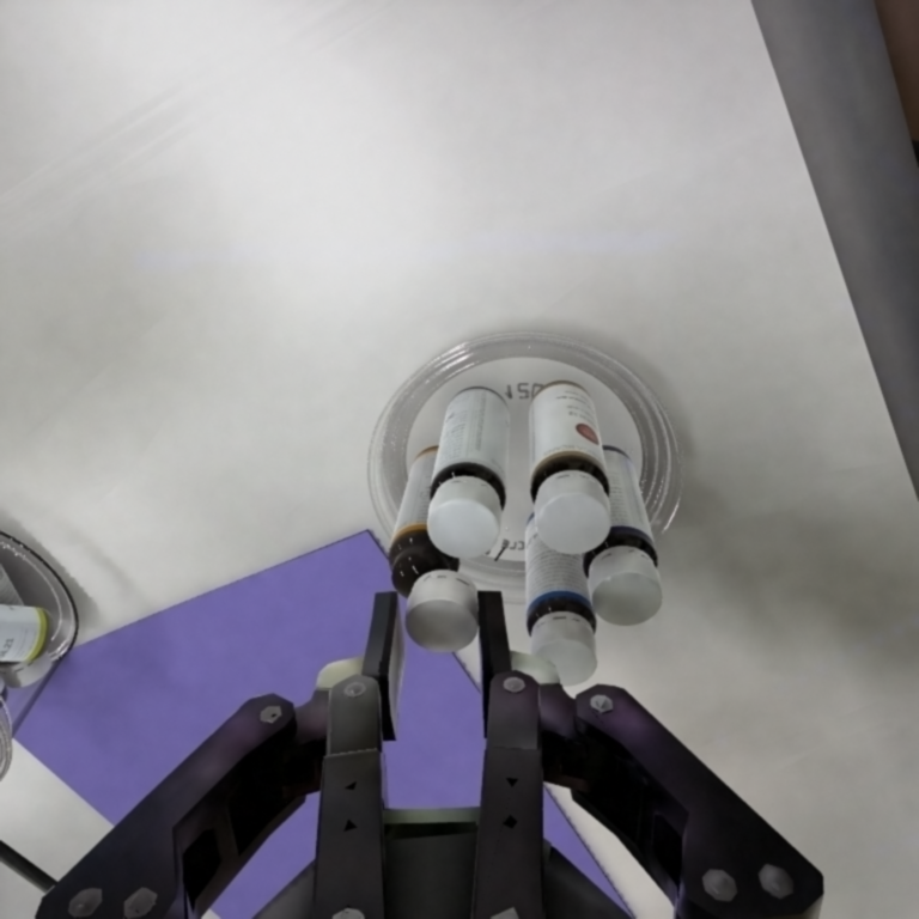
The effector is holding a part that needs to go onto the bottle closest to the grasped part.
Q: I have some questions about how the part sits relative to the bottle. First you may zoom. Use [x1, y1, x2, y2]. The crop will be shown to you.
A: [300, 440, 520, 660]
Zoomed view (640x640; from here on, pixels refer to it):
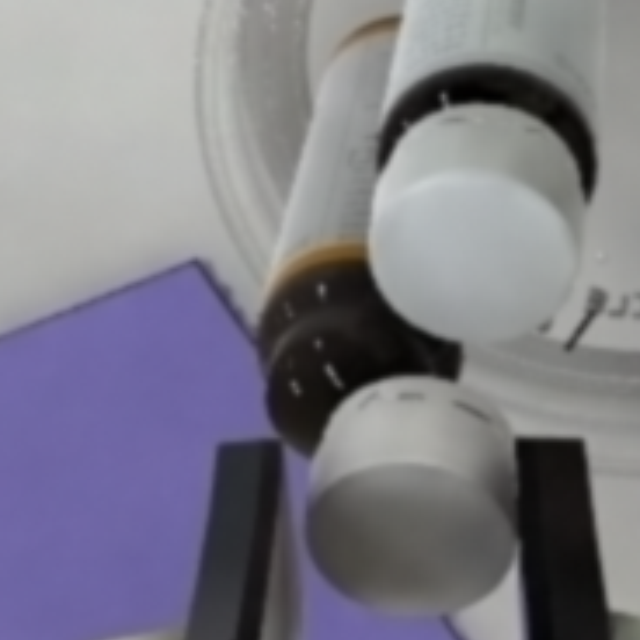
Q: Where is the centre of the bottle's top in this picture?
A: x=347, y=406
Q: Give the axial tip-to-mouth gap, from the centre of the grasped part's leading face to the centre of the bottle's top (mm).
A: 8.7 mm
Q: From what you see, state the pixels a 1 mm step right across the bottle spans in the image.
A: 9.1
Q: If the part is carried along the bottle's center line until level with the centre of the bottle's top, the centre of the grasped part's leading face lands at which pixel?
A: x=428, y=398
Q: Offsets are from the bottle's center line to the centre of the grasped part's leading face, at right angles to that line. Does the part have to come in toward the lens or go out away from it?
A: out
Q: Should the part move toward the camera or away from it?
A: away
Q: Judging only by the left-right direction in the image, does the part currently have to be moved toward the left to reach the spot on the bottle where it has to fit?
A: Yes
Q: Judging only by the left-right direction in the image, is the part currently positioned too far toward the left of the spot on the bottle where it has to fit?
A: No
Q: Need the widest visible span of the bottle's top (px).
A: 166 px
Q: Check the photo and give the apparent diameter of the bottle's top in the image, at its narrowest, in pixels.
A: 128 px
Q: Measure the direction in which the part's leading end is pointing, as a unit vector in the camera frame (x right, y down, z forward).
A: [0.07, -0.51, 0.86]
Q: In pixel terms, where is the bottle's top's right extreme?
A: x=430, y=420
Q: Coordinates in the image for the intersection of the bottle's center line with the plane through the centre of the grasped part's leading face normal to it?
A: x=337, y=459
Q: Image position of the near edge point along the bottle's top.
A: x=358, y=341
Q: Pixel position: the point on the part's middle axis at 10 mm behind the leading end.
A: x=412, y=518
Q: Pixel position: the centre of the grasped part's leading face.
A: x=421, y=451
